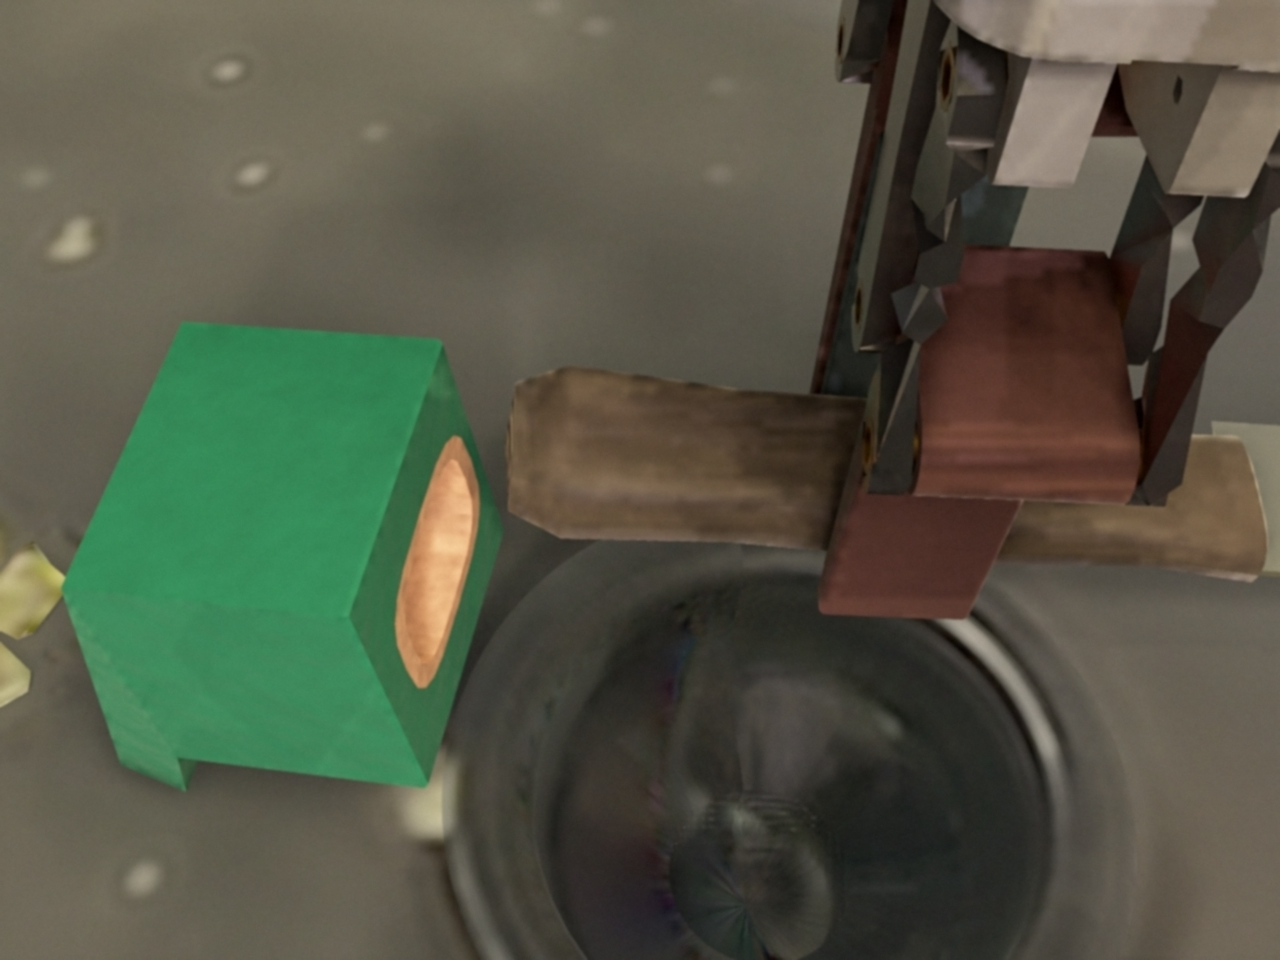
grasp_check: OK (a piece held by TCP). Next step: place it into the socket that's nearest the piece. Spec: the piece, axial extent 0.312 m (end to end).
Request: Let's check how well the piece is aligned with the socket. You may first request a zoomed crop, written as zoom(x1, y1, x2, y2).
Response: zoom(190, 100, 880, 790)
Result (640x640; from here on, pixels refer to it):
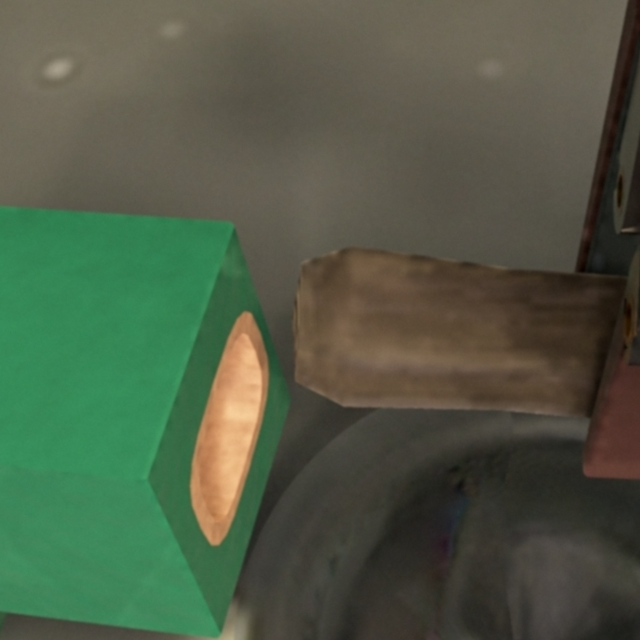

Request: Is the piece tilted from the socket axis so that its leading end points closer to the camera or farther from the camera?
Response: closer

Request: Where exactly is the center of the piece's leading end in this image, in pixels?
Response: [291, 320]

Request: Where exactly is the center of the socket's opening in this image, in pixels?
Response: [231, 427]

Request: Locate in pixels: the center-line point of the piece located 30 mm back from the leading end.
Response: [488, 336]

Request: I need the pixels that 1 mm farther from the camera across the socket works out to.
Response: 2.2

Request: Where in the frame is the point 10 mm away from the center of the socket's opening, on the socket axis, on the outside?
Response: [294, 433]

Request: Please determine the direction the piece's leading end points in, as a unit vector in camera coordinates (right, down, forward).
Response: [-0.99, -0.08, -0.09]

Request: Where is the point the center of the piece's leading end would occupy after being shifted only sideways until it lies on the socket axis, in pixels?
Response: [281, 432]

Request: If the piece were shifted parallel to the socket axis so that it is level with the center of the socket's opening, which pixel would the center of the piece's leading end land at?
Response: [242, 316]

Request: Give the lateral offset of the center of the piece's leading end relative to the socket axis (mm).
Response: 17.0 mm
